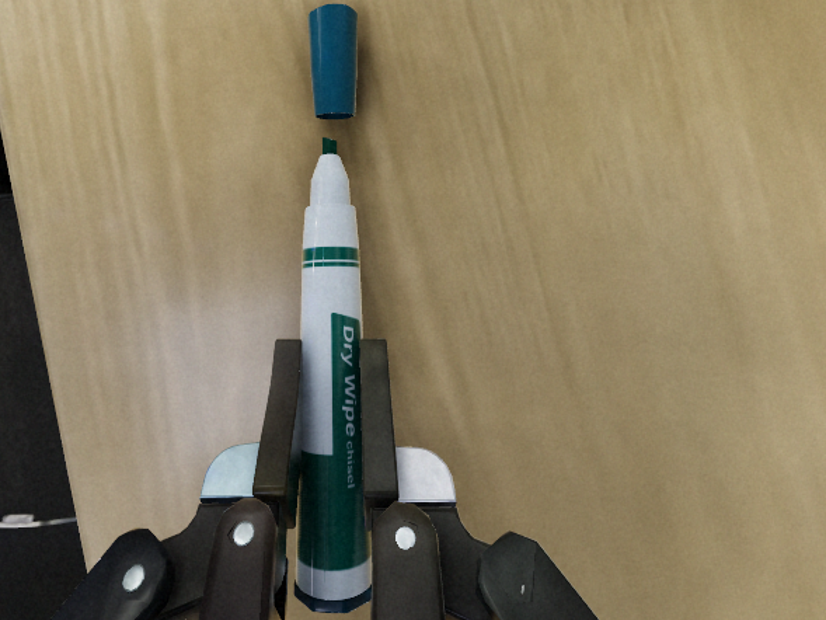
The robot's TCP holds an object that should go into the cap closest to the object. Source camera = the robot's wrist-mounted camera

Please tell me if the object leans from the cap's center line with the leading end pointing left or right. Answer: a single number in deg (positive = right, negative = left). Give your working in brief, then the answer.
Leading end at [328, 136]
50 mm back along its center line: [329, 293]
If it were straight, that would be at [331, 289]
The difference has a component of 1.9 px left
At about 3.23 px/mm, that's 1.9 / 3.23 = 0.6 mm
Its tail end leans asin(0.6 / 50) = 1° that way, so its leading end points right
So: 1
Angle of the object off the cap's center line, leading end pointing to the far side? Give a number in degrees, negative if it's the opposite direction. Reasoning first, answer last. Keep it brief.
If it were straight, the object would be seen about 83° from end-on
It's seen about 68° from end-on
Its tail end leans 83 - 68 = 15° to the near side, so its leading end points to the far side
So: 15
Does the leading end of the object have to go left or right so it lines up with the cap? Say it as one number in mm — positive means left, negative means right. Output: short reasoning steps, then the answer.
Leading end at [328, 136], cap at [334, 116]
Gap along the axis ≈ 7.4 mm
Pushed straight in, it lands at [327, 113]
Its miss has a component of 7.3 px left
Scale that way ≈ 2.98 px/mm
Offset = 7.3 / 2.98 = 2.4 mm
So: -2.4
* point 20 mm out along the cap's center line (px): [336, 174]
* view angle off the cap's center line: 80 degrees
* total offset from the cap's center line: 5.5 mm
